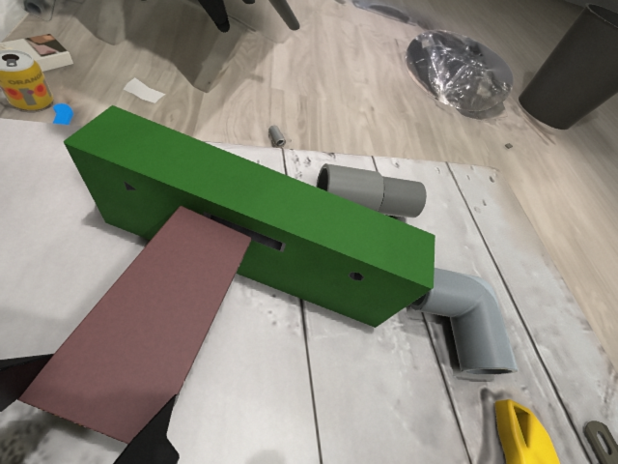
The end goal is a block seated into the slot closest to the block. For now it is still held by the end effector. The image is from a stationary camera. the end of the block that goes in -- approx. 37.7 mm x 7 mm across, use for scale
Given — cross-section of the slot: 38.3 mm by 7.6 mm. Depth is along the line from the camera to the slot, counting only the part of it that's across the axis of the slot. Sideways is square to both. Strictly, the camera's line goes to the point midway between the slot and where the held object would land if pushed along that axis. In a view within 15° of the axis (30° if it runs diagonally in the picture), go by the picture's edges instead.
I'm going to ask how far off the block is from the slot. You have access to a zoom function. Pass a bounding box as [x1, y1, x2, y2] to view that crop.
[30, 124, 370, 464]
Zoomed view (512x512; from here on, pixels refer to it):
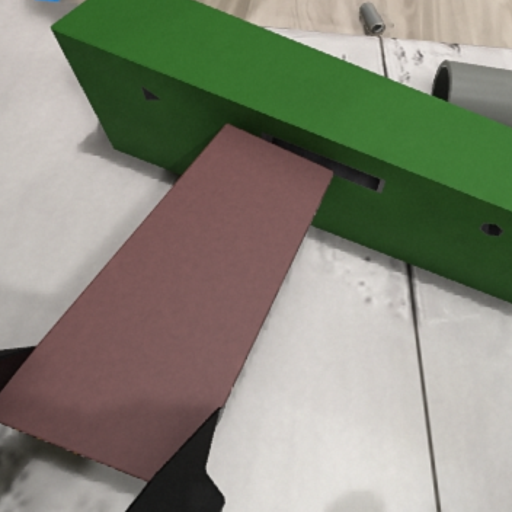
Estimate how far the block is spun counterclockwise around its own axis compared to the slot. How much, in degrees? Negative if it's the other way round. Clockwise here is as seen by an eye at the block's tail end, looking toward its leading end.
-6
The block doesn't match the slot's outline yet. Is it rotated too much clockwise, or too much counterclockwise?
It's rotated too much clockwise.
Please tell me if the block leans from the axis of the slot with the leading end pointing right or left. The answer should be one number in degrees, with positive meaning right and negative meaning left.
1
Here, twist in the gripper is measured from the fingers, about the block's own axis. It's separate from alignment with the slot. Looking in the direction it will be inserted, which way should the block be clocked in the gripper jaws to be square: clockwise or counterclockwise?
Counterclockwise
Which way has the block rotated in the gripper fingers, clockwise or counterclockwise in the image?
Clockwise
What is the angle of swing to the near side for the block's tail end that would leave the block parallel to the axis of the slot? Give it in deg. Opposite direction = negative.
-1
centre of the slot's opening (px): (322, 163)
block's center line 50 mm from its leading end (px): (186, 298)
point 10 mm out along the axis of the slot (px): (309, 187)
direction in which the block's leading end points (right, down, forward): [0.27, -0.74, 0.62]
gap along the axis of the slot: 1.8 mm
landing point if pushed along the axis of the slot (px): (283, 148)
